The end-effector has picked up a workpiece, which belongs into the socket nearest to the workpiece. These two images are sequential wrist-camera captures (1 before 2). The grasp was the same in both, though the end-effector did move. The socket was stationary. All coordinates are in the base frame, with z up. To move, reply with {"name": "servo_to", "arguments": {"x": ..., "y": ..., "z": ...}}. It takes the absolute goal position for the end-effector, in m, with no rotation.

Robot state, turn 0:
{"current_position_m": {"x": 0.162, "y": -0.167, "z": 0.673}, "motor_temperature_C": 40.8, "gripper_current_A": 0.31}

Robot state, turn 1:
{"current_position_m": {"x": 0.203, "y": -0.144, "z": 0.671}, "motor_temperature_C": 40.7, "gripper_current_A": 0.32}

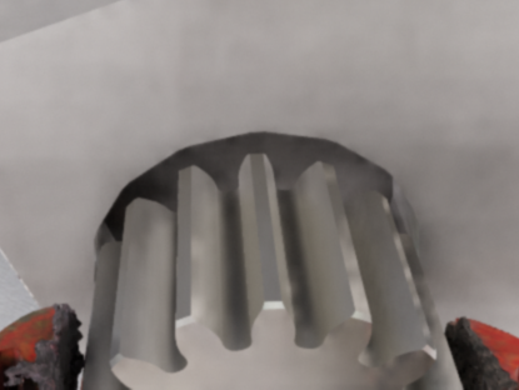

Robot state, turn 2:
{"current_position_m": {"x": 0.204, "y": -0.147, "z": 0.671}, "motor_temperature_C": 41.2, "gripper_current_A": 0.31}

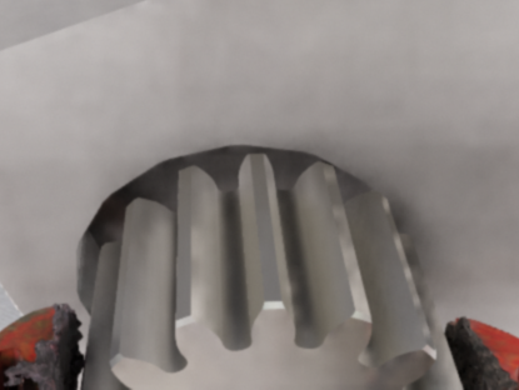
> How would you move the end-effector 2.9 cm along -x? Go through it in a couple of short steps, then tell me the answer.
Now at {"x": 0.204, "y": -0.147, "z": 0.671}
Move by {"x": -0.029, "y": 0.000, "z": 0.000}
x: 0.204 - 0.029 = 0.175
y: -0.147 + 0.000 = -0.147
z: 0.671 + 0.000 = 0.671
Answer: {"name": "servo_to", "arguments": {"x": 0.175, "y": -0.147, "z": 0.671}}
